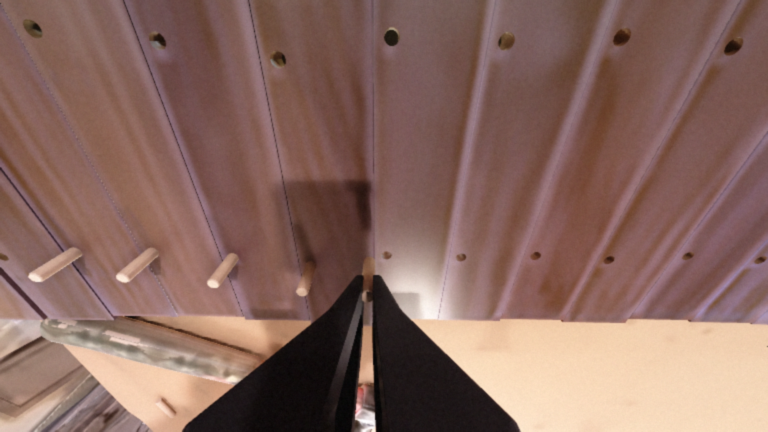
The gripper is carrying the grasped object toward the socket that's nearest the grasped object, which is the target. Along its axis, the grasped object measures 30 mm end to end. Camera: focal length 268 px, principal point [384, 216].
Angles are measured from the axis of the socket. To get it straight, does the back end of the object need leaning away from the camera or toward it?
Away from the camera

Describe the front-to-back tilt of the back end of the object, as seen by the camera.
Leaning toward the camera

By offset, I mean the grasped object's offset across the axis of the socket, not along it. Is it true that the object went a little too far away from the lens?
No

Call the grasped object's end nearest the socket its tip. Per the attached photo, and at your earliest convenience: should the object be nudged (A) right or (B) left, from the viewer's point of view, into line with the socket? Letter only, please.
A

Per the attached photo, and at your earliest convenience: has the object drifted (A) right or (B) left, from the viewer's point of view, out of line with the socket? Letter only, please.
B

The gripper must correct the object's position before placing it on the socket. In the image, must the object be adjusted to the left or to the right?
To the right
